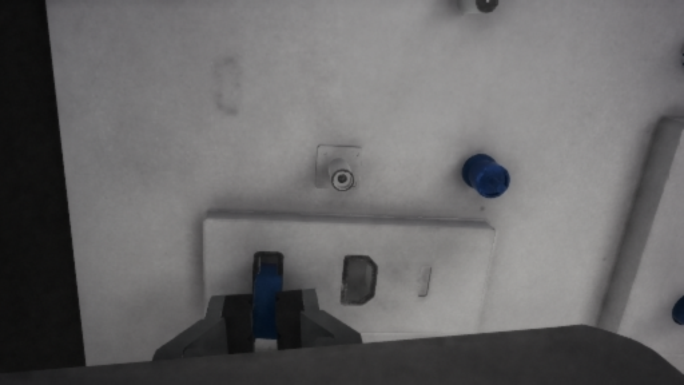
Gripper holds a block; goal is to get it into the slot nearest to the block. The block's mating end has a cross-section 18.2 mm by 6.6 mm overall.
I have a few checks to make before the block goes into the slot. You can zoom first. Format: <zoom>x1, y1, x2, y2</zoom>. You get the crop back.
<zoom>210, 210, 350, 350</zoom>
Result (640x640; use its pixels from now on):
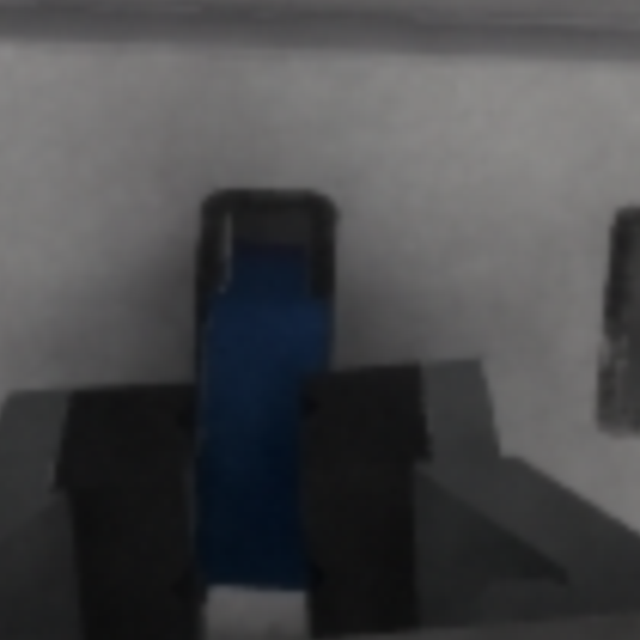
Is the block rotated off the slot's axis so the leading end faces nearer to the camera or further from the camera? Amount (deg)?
Nearer, 5°
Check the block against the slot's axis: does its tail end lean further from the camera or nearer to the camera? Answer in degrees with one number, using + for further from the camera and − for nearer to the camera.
5
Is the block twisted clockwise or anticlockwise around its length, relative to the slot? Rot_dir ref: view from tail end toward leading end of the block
Clockwise
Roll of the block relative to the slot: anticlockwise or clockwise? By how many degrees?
Clockwise, 5°
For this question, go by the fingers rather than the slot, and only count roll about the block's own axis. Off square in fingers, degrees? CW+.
+9°
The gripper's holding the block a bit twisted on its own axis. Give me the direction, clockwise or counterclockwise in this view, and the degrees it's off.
Clockwise, 9°
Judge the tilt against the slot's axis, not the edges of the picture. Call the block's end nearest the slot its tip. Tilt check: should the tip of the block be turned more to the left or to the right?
right
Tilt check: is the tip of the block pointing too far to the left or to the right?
left
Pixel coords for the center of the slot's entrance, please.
(264, 313)
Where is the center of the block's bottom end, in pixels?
(257, 329)
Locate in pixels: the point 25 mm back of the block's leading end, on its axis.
(252, 522)
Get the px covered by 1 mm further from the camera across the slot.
10.1
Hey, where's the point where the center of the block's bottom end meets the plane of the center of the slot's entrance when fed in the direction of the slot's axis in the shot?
(258, 315)
